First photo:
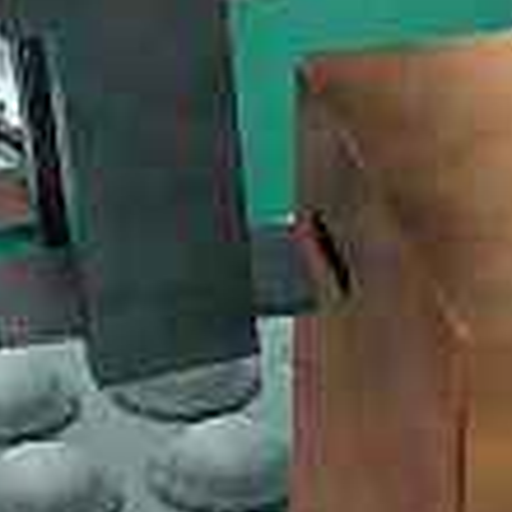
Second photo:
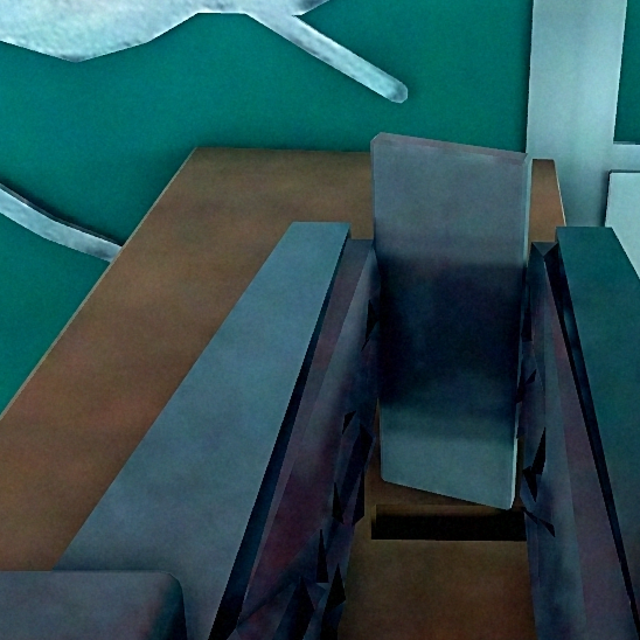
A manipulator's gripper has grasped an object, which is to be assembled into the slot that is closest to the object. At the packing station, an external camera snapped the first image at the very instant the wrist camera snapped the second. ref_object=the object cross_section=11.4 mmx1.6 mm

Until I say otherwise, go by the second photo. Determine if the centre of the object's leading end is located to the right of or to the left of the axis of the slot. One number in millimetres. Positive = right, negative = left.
0
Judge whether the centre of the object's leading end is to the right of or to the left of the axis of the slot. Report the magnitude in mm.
0 mm
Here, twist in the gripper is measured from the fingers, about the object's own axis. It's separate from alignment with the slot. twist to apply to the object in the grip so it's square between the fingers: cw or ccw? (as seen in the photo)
ccw
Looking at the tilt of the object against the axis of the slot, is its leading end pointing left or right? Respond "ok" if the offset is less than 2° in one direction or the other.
ok
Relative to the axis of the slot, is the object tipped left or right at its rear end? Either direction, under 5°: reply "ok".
ok
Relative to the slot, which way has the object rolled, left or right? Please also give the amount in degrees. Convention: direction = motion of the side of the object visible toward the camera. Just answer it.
left, 16°
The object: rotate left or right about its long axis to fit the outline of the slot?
right
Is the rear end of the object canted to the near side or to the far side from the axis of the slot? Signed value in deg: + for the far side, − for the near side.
-1
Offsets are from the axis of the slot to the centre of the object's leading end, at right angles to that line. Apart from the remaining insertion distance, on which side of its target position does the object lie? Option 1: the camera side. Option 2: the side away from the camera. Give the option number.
2
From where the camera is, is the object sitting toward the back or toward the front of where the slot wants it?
back
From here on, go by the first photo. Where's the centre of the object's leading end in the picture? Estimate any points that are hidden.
[305, 266]
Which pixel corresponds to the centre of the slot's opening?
[331, 253]
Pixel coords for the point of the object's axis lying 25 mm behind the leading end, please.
[54, 295]
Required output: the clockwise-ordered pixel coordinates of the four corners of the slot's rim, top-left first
[313, 204], [349, 269], [349, 303], [313, 237]
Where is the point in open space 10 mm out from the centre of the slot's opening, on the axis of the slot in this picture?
[231, 265]
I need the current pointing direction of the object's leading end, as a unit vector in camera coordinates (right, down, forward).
[0.98, -0.11, 0.18]
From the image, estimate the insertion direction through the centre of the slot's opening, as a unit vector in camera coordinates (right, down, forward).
[0.98, -0.11, 0.17]
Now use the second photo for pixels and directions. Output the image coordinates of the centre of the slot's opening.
[449, 522]
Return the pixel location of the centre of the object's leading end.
[447, 490]
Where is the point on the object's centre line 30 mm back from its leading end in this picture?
[450, 171]
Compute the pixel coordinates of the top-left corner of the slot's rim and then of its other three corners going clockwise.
[371, 504], [528, 506], [530, 541], [366, 539]
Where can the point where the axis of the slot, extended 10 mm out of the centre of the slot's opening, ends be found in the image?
[452, 430]
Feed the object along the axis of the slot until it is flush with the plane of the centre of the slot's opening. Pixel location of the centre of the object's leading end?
[446, 513]
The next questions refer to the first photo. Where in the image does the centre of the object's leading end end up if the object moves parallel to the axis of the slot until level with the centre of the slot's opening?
[331, 263]
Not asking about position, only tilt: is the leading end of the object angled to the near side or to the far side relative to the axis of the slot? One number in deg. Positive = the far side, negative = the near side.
1
